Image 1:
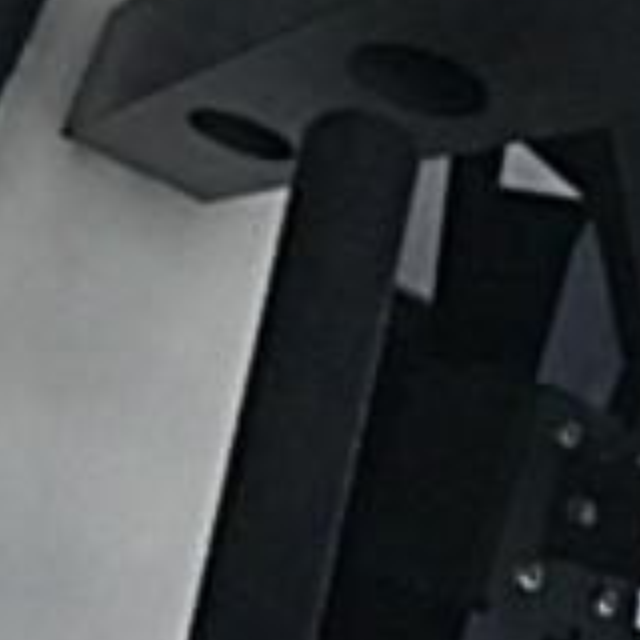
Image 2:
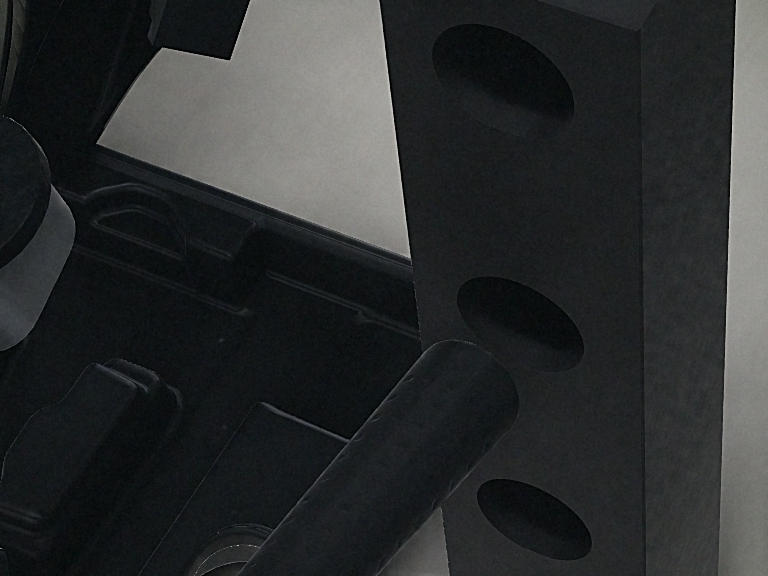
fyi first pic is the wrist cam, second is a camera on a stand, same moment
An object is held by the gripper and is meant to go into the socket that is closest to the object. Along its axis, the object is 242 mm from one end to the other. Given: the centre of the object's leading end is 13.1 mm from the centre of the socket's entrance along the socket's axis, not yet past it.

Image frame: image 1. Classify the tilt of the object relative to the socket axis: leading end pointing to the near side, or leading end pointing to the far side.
Far side
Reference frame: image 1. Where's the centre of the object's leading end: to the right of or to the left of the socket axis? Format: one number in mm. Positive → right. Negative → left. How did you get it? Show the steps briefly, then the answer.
Leading end at (363, 140), socket at (417, 82)
Gap along the axis ≈ 13.1 mm
Pushed straight in, it lands at (384, 77)
Its miss has a component of 33.3 px left
Scale that way ≈ 5.4 px/mm
Offset = 33.3 / 5.4 = 6.2 mm
Answer: -6.2
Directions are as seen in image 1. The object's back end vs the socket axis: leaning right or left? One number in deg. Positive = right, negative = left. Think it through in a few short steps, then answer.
Leading end at (363, 140)
50 mm back along its center line: (305, 393)
If it were straight, that would be at (277, 402)
The difference has a component of 24.6 px right
At about 6.05 px/mm, that's 24.6 / 6.05 = 4.1 mm
Its back end leans asin(4.1 / 50) = 5° that way, so its leading end points left
Answer: +5
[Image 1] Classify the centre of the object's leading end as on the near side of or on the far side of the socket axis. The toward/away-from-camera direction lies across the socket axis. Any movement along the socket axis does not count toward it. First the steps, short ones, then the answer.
Image 1: leading end at (363, 140), socket at (417, 82)
Image 2: leading end at (473, 383), socket at (520, 325)
Let g be the gap along the axis, d the offset away from image 1's camera, and s the offset to the right in image 1
s ≈ -6.2 mm
In image 1 it looks 12.9 mm out along the axis: 0.91 g + 0.41 d + 0.01 s = 12.9
In image 2 it looks -2.1 mm across the axis (right is positive): 0.76 d + 0.65 s = -2.1
Solving: g = 13.1 mm, d = 2.5 mm
Answer: Far side
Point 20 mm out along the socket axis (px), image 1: (386, 181)
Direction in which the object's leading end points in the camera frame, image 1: [0.18, -0.86, 0.47]
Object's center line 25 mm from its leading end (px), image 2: (409, 456)
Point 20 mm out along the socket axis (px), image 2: (475, 401)
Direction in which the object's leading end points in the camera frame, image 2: [0.51, -0.53, 0.67]
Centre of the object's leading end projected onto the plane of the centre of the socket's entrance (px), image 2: (502, 334)
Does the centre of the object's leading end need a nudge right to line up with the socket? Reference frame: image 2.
Yes
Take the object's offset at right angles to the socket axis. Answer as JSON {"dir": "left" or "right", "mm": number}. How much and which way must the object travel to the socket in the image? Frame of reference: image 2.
{"dir": "right", "mm": 2.1}
